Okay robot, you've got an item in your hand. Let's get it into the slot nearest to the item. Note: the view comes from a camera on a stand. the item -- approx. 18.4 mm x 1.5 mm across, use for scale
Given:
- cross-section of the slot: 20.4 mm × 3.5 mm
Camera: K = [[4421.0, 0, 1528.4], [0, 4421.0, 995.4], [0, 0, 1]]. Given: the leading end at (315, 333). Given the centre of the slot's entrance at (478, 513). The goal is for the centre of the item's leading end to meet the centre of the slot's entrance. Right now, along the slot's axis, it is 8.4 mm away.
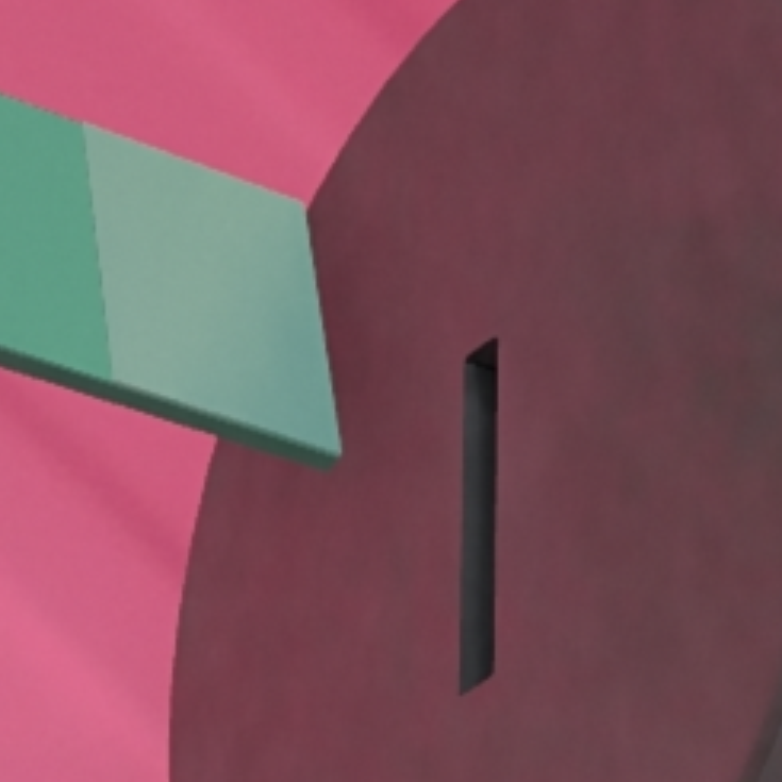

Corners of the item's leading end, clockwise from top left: (303, 201), (341, 454), (327, 471), (289, 218)
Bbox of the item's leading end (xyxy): [289, 201, 341, 471]

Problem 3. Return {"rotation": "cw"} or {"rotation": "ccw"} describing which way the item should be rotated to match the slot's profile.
{"rotation": "cw"}
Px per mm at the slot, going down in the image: 18.6

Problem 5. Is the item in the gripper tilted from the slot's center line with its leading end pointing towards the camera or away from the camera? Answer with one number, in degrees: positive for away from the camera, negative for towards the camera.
0.5

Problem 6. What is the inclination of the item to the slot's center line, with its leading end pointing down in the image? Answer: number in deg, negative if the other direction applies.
0.9
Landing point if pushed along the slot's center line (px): (453, 378)
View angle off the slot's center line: 62.3°

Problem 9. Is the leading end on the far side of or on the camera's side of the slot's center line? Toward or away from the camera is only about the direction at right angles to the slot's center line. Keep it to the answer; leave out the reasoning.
Far side
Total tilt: 1.0°
